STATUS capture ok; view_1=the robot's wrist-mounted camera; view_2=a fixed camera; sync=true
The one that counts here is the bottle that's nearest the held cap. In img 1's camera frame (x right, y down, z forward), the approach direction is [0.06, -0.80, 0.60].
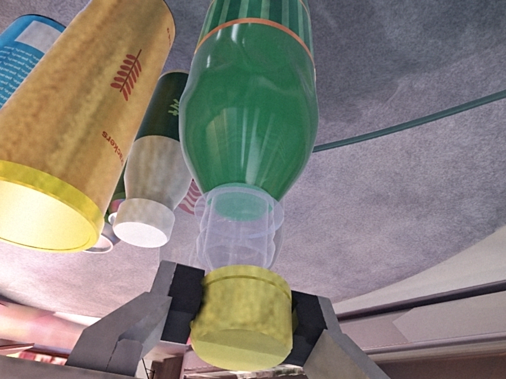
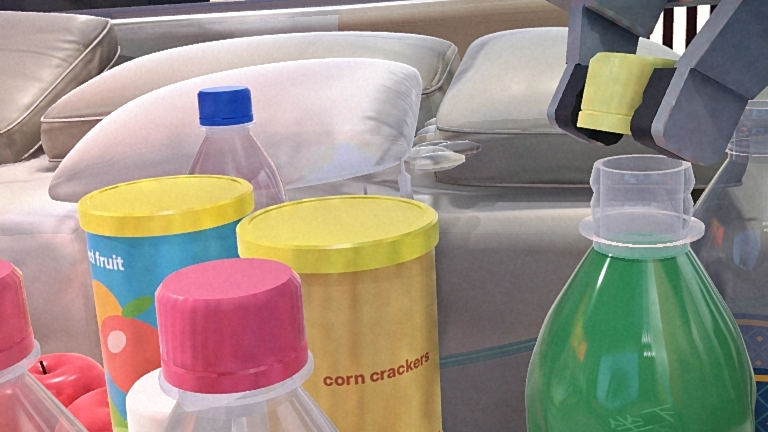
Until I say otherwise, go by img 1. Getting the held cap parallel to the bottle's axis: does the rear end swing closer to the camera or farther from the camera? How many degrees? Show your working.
Leading end at [244, 293]
10 mm back along its center line: [242, 321]
If it were straight, that would be at [242, 324]
The difference has a component of 2.0 px closer to the camera
At about 0.85 px/mm, that's 2.0 / 0.85 = 2.4 mm
Its rear end leans asin(2.4 / 10) = 14° that way, so its leading end points farther from the camera
So: farther, 14°
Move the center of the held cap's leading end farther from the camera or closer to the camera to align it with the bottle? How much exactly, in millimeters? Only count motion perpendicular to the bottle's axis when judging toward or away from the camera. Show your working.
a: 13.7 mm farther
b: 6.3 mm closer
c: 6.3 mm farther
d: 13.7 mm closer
Img 1: leading end at [244, 293], bottle at [234, 259]
Img 2: leading end at [637, 135], bottle at [642, 163]
Let g be the gap along the axis, d the offset away from img 1's camera, and s the offset to the right in img 1
s ≈ 4.5 mm
In img 1 it looks 10.7 mm out along the axis: 0.91 g + 0.41 d - 0.01 s = 10.7
In img 2 it looks -1.3 mm across the axis (right is positive): -0.71 d + 0.7 s = -1.3
Solving: g = 9.0 mm, d = 6.3 mm
So: b
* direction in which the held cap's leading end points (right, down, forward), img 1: [0.05, -0.64, 0.77]
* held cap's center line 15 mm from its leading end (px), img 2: [647, 77]
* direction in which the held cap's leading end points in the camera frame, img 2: [-0.15, 0.98, 0.13]
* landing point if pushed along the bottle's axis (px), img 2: [636, 169]
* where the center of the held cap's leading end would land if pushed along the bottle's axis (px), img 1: [246, 268]
